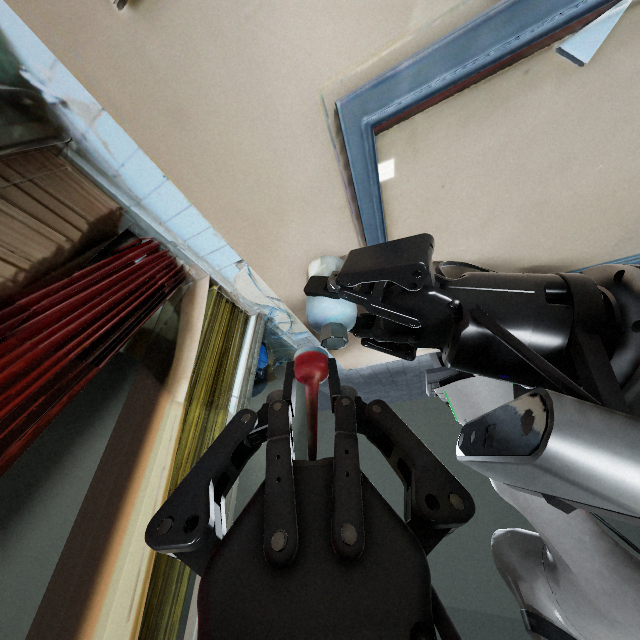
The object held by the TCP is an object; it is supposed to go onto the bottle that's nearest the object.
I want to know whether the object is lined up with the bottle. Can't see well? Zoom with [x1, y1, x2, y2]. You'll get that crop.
[220, 290, 400, 470]
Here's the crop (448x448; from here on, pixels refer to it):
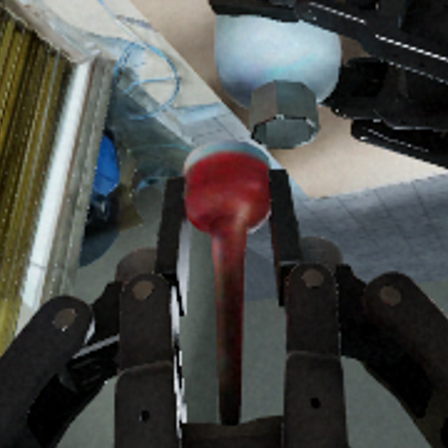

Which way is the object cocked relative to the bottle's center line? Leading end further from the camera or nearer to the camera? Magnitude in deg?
Further, 14°

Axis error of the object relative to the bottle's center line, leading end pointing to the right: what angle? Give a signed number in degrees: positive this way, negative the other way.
-2

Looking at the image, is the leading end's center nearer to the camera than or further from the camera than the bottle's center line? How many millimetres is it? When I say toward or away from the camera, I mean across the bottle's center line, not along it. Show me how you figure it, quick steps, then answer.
Leading end at (227, 168), bottle at (284, 133)
Gap along the axis ≈ 10.8 mm
Pushed straight on, it lands at (227, 141)
Its miss has a component of 5.0 px further from the camera
Scale that way ≈ 1.33 px/mm
Offset = 5.0 / 1.33 = 3.8 mm
Final answer: Further, 3.8 mm
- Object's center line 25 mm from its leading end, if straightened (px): (228, 238)
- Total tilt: 14°
